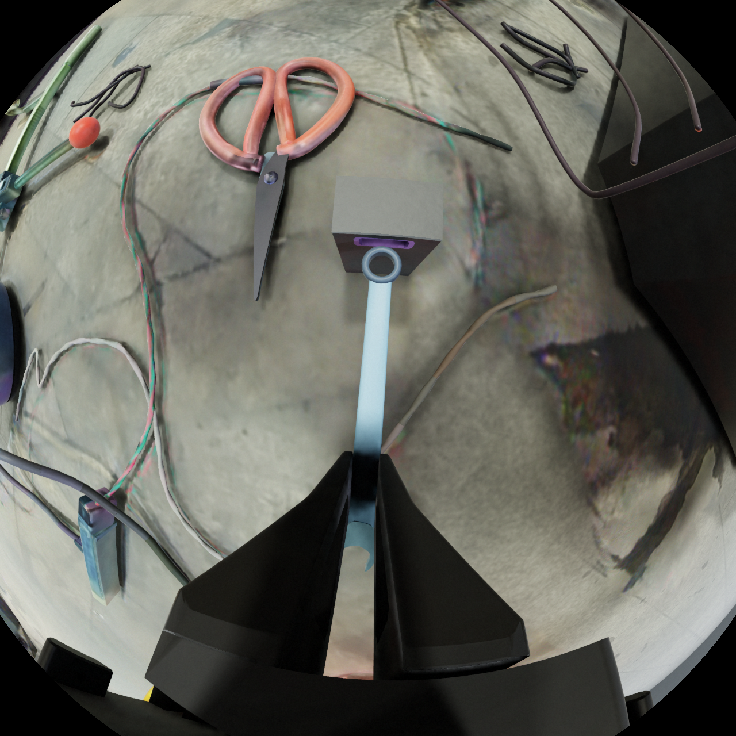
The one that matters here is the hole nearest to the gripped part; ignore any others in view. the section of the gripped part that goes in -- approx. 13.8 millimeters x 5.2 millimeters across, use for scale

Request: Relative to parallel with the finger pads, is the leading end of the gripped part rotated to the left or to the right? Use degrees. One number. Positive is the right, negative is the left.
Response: +0.9
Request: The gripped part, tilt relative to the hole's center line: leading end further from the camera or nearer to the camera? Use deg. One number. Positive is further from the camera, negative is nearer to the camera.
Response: +6.1
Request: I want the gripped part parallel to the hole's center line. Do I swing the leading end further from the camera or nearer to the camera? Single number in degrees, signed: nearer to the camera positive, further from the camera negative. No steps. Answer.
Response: +6.1
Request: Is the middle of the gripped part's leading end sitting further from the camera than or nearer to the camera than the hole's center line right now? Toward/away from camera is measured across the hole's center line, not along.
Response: Nearer
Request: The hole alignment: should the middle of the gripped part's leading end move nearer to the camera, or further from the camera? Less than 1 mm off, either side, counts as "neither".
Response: Further
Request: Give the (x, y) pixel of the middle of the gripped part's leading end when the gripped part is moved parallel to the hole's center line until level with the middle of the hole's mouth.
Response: (383, 239)
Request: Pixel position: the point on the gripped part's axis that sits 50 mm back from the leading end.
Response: (371, 390)
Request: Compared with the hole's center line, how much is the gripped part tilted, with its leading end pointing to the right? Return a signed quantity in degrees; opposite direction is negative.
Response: +1.1
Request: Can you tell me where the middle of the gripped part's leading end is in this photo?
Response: (382, 247)
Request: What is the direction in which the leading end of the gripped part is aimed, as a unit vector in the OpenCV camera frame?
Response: [0.08, -1.00, -0.04]
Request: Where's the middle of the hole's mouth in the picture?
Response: (383, 243)
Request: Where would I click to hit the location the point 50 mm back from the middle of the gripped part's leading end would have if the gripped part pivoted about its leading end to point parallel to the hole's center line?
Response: (374, 387)
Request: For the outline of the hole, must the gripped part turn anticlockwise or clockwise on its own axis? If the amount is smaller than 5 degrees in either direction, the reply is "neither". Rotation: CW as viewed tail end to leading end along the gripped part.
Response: neither
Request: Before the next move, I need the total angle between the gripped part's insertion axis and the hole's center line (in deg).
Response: 6.2 degrees
